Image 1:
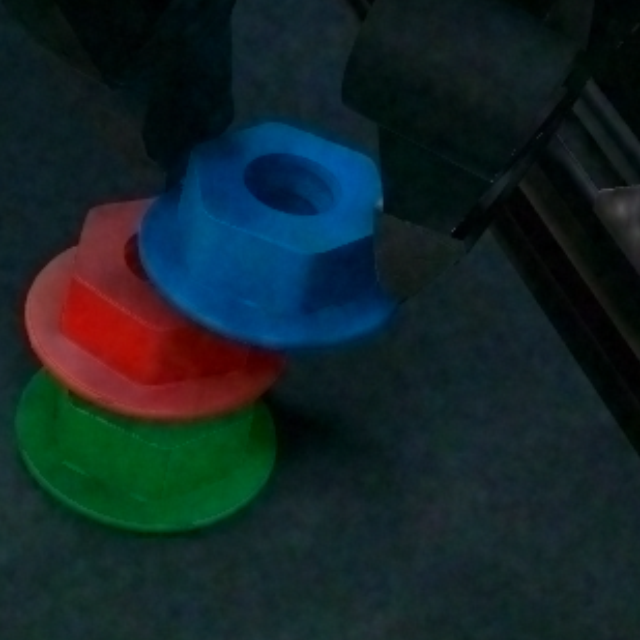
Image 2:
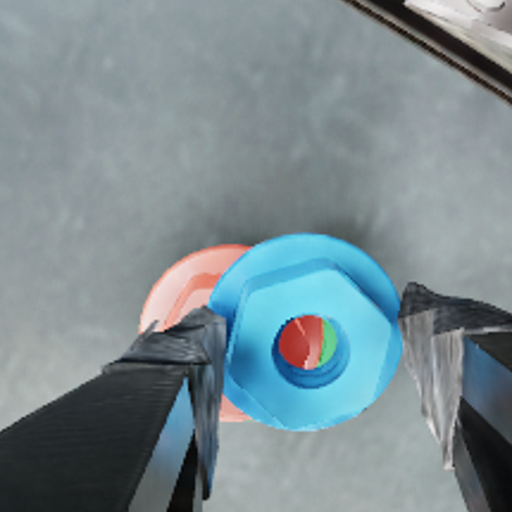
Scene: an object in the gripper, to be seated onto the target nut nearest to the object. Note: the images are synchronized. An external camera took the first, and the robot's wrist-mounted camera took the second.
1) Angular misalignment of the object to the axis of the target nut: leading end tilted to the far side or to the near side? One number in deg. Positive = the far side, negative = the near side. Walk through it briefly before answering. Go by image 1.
If it were straight, the object would be seen about 49° from end-on
It's seen about 52° from end-on
Its rear end leans 52 - 49 = 3° to the far side, so its leading end points to the near side
Answer: -3
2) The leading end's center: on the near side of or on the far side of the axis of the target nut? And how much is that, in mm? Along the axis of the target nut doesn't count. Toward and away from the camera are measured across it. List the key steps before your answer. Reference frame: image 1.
Image 1: leading end at (272, 263), target nut at (172, 257)
Image 2: leading end at (303, 332), target nut at (234, 353)
Let g be the gap along the axis, d the offset away from image 1's camera, and s the offset to the right in image 1
s ≈ 12.5 mm
In image 1 it looks 1.8 mm out along the axis: 0.74 g + 0.67 d - 0.02 s = 1.8
In image 2 it looks -1.8 mm out along the axis: 0.31 g - 0.88 d - 0.36 s = -1.8
Solving: g = 4.2 mm, d = -1.6 mm
Answer: 1.6 mm to the near side
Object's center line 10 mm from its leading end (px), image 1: (288, 201)
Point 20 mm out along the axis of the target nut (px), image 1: (197, 137)
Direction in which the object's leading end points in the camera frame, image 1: [-0.26, 0.78, 0.58]
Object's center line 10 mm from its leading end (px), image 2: (309, 346)
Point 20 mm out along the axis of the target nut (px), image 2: (240, 393)
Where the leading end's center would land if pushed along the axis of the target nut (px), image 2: (301, 326)
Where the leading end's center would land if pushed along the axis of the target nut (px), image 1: (266, 287)
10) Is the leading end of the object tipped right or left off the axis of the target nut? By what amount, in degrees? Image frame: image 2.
1 degree right
